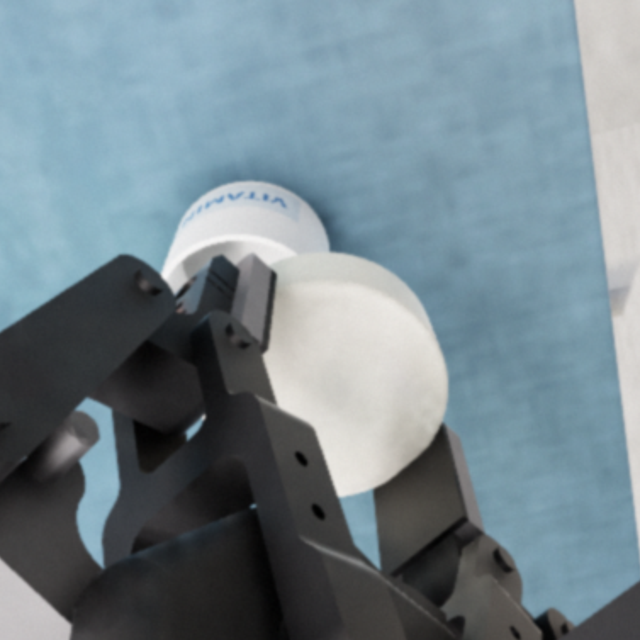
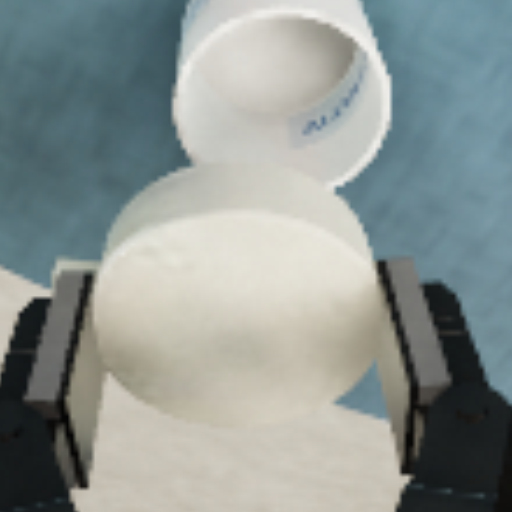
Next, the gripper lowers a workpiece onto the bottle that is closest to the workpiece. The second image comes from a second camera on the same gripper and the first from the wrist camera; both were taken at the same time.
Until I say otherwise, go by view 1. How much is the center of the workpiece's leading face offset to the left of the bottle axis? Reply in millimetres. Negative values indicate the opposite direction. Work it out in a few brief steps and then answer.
Leading end at [323, 355], bottle at [241, 316]
Gap along the axis ≈ 32.1 mm
Pushed straight on, it lands at [322, 296]
Its miss has a component of 79.6 px to the right
Scale that way ≈ 3.68 px/mm
Offset = 79.6 / 3.68 = 21.6 mm
Final answer: -21.6

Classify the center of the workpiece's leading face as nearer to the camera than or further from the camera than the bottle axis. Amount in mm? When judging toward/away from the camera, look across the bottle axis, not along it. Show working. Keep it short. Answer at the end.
View 1: leading end at [323, 355], bottle at [241, 316]
View 2: leading end at [237, 271], bottle at [283, 109]
Let g be the gap along the axis, d the offset away from view 1's camera, and s the offset to the right in view 1
s ≈ 21.6 mm
In view 1 it looks 5.6 mm out along the axis: 0.46 g + 0.88 d - 0.09 s = 5.6
In view 2 it looks 31.4 mm out along the axis: 0.45 g - 0.74 d + 0.51 s = 31.4
Solving: g = 31.9 mm, d = -8.1 mm
Final answer: nearer, 8.1 mm

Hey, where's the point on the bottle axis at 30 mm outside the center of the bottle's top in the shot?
[230, 373]

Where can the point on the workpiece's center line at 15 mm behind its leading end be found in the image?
[324, 387]

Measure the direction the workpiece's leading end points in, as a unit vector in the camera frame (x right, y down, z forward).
[-0.06, -0.37, 0.93]

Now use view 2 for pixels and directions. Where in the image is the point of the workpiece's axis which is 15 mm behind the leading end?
[237, 319]

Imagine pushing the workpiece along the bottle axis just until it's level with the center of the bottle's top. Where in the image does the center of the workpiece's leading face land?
[236, 188]
